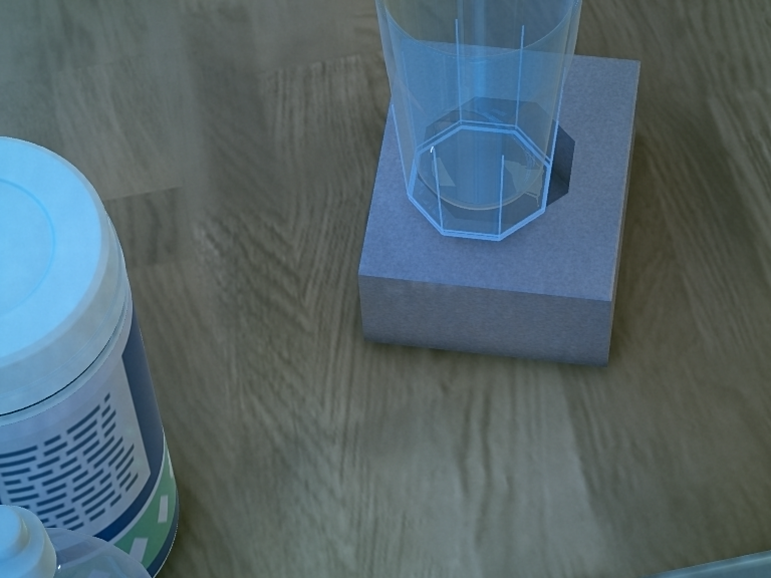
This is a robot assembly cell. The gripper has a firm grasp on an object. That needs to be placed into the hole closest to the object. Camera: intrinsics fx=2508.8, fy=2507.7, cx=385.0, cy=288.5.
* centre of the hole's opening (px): [496, 159]
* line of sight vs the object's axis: 36°
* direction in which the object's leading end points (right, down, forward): [0.03, 0.55, 0.83]

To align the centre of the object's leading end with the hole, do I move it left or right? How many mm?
7.2 mm right

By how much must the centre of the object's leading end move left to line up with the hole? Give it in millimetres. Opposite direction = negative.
-7.2
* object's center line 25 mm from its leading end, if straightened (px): [479, 148]
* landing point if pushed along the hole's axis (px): [479, 187]

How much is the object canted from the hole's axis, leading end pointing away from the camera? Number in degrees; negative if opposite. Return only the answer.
-1
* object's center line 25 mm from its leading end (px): [479, 148]

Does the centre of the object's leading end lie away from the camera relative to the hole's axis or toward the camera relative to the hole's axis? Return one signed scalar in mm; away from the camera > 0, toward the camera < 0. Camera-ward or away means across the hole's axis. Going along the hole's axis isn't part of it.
-14.5
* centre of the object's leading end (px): [479, 183]
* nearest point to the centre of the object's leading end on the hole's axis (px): [496, 155]
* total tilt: 1°
